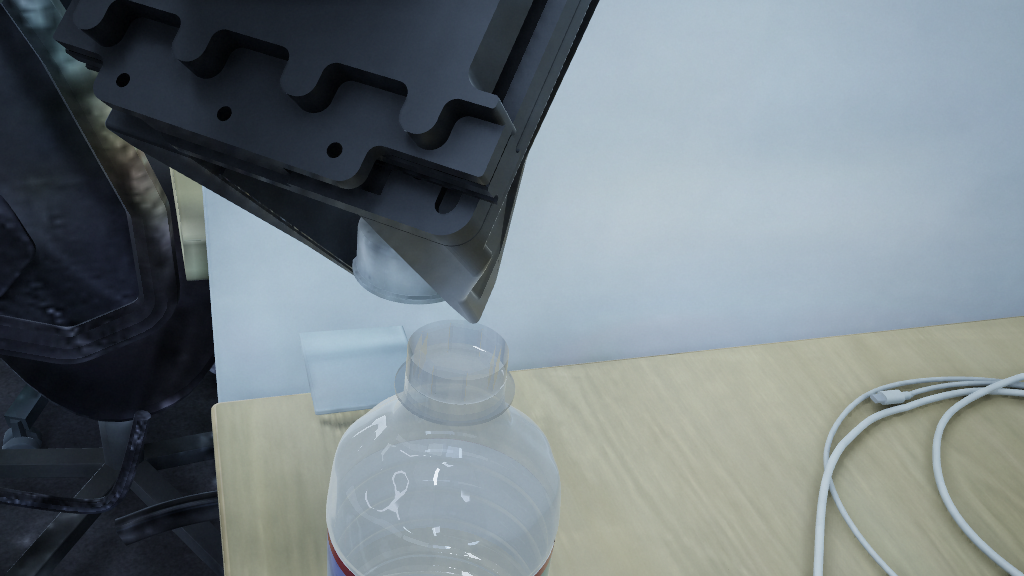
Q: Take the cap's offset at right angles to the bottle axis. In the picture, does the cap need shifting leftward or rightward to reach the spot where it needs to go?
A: It needs shifting rightward.
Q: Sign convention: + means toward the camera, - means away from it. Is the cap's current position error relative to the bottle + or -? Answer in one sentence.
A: The error is +.
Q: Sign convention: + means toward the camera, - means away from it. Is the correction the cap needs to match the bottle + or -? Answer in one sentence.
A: The correction is -.
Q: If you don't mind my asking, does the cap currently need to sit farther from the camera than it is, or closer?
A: farther
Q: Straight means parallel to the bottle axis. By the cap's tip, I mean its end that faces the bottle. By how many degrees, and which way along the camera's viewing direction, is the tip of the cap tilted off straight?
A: 2° away from the camera
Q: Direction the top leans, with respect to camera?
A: Toward the camera.
